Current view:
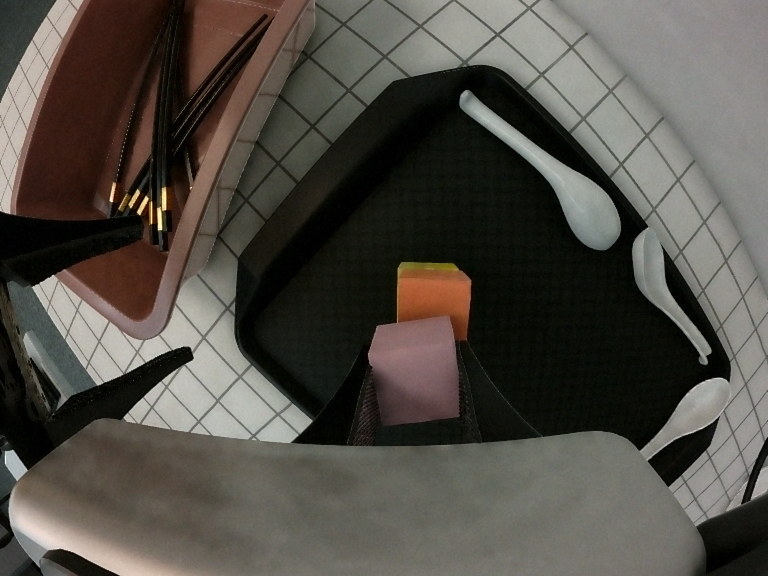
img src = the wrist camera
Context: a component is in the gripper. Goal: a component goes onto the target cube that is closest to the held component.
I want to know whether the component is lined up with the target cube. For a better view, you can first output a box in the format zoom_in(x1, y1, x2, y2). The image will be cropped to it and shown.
zoom_in(320, 240, 540, 460)
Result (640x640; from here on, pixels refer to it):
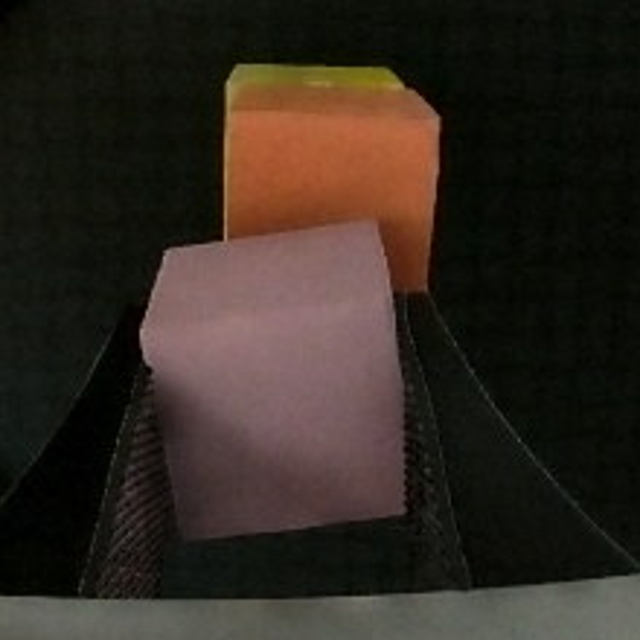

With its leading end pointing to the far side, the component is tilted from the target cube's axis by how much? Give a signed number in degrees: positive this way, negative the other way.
-4

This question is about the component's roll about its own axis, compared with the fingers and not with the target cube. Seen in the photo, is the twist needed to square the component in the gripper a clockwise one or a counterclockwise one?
It's a clockwise twist.

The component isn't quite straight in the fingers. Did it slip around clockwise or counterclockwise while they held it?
It slipped around counterclockwise, 6 degrees.

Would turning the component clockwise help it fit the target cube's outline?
Yes.

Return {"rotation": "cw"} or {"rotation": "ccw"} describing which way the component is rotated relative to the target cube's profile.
{"rotation": "ccw"}

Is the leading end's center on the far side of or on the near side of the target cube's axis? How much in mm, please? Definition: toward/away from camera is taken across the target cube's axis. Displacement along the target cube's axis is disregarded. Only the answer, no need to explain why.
Far side, 17.8 mm

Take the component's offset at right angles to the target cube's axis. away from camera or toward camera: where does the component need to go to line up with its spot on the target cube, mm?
toward camera, 17.8 mm
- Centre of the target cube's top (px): [331, 217]
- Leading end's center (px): [284, 329]

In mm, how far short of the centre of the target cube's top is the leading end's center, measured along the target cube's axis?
Can't tell exactly from nearly end-on: probably 0 to 18 mm. A look from the side would settle it.
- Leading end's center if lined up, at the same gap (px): [331, 223]
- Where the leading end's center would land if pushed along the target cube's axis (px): [285, 322]
